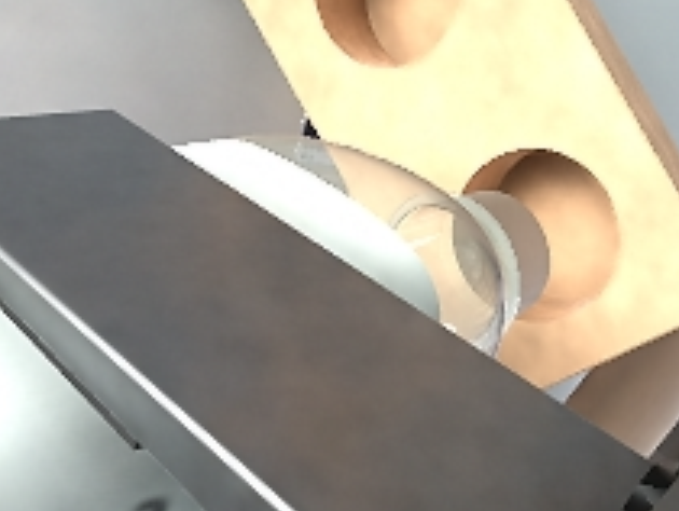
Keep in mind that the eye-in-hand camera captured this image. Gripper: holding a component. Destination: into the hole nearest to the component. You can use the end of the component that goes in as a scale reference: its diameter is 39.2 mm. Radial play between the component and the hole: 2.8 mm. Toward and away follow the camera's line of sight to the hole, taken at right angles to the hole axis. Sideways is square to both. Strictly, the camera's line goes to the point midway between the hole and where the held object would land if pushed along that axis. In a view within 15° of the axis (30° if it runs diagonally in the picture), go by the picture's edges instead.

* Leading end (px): [492, 254]
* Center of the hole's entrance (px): [531, 237]
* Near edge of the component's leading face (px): [543, 231]
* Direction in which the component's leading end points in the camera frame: [0.59, -0.26, 0.77]
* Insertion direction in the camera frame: [0.43, -0.21, 0.88]
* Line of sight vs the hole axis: 21°
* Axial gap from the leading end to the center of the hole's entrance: 6.0 mm
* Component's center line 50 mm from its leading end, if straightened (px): [396, 297]

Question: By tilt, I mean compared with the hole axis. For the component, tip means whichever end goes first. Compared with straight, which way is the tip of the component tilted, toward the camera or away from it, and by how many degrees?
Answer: Toward the camera, 11°

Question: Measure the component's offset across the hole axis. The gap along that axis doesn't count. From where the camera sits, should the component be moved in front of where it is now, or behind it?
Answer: in front

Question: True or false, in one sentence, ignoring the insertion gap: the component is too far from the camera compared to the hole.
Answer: True, it is too far from the camera.
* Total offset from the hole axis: 9.2 mm
